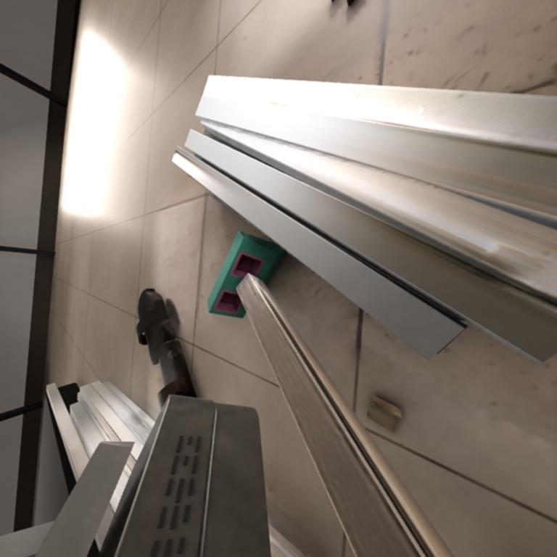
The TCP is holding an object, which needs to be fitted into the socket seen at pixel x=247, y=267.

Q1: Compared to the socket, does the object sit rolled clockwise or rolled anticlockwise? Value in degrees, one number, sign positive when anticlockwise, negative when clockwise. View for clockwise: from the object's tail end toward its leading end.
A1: -13
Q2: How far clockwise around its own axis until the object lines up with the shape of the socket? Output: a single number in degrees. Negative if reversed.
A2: -13
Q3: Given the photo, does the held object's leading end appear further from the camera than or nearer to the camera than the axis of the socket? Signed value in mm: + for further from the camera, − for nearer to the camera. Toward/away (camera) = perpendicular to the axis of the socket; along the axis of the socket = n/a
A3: +16.3
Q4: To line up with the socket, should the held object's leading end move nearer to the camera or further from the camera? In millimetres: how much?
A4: Nearer, 16.3 mm
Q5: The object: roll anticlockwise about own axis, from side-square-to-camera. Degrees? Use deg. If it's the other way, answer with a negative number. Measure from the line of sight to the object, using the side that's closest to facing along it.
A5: +26
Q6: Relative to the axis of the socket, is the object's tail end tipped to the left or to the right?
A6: Right
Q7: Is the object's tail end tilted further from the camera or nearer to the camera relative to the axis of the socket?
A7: Further
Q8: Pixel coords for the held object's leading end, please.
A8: (249, 285)
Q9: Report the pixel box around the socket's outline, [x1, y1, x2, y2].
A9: [232, 254, 261, 279]
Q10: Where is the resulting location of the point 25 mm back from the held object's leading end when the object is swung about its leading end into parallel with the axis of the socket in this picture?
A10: (256, 297)
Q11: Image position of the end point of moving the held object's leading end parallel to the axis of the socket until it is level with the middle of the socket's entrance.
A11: (248, 281)
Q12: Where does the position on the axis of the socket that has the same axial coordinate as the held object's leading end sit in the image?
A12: (249, 270)
